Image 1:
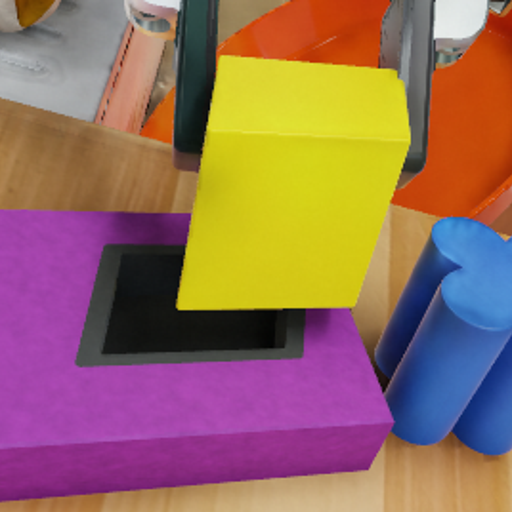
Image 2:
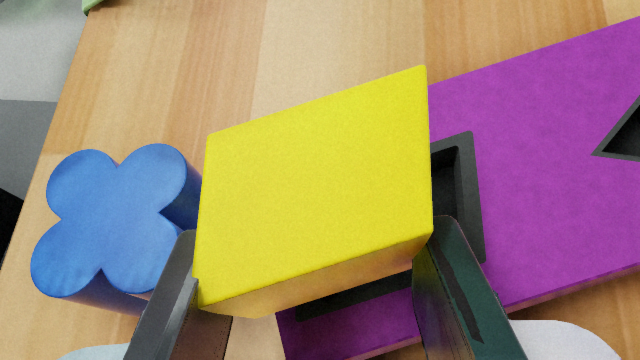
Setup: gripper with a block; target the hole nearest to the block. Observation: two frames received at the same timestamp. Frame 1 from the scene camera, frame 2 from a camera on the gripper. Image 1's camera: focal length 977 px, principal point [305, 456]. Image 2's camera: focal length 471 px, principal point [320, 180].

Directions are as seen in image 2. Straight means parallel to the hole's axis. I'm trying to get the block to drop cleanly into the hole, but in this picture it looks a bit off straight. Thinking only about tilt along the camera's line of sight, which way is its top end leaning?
Toward the camera
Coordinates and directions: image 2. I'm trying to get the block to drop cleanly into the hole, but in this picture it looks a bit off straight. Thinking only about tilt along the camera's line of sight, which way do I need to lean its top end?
Away from the camera
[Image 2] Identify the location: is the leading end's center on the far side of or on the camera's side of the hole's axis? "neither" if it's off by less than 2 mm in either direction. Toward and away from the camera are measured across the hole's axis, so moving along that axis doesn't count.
camera's side
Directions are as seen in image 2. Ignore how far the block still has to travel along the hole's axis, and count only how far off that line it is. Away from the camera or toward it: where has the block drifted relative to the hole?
Toward it
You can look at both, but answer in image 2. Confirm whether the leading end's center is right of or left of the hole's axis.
left
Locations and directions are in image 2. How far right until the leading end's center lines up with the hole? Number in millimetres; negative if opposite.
13.8
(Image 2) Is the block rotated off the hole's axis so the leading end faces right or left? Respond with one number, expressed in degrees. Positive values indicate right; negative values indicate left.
-1
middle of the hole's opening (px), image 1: [202, 300]
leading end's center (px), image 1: [270, 268]
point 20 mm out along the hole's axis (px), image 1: [220, 231]
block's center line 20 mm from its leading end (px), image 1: [291, 189]
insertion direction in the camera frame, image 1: [-0.26, 0.58, 0.77]
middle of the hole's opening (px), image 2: [388, 220]
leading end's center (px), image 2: [334, 232]
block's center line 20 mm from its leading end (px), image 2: [325, 212]
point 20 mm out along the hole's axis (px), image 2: [387, 191]
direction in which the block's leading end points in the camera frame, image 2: [0.12, 0.30, 0.95]
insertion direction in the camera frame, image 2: [0.15, 0.41, 0.90]
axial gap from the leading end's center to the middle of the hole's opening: 8.4 mm
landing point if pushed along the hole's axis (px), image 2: [338, 242]
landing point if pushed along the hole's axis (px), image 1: [262, 295]
